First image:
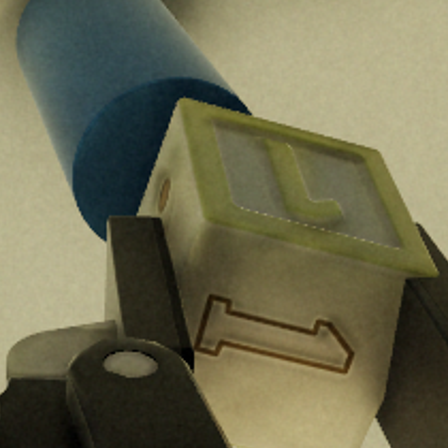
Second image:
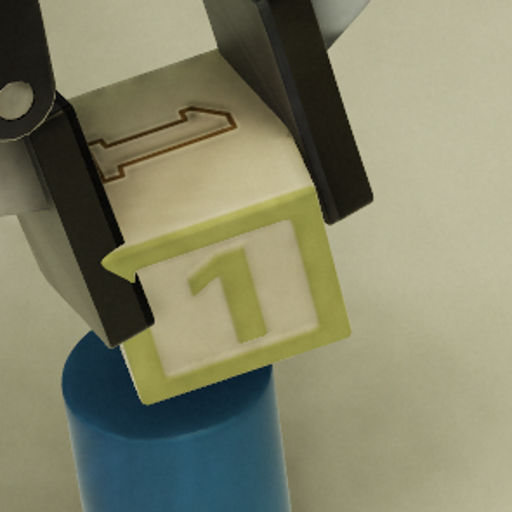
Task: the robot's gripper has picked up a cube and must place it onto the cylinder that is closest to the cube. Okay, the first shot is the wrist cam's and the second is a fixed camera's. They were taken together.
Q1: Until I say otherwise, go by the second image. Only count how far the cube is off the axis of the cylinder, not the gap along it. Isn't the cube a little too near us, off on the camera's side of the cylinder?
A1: No

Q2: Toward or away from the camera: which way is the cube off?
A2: Away from the camera

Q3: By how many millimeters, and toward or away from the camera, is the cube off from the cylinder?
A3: 1.2 mm away from the camera.

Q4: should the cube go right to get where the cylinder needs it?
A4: no

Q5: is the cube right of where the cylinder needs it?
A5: yes

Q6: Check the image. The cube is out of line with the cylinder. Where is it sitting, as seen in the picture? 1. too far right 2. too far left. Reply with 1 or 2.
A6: 1

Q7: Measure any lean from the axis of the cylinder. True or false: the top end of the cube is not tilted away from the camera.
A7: True

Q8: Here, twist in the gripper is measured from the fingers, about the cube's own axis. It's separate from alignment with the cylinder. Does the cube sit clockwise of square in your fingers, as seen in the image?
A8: Yes

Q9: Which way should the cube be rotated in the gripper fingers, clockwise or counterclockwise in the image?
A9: Counterclockwise

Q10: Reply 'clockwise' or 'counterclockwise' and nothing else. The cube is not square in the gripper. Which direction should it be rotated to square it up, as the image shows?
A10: counterclockwise

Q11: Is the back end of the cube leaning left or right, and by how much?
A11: Left, 5.8°

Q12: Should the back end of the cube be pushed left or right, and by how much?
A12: Right, 5.8°
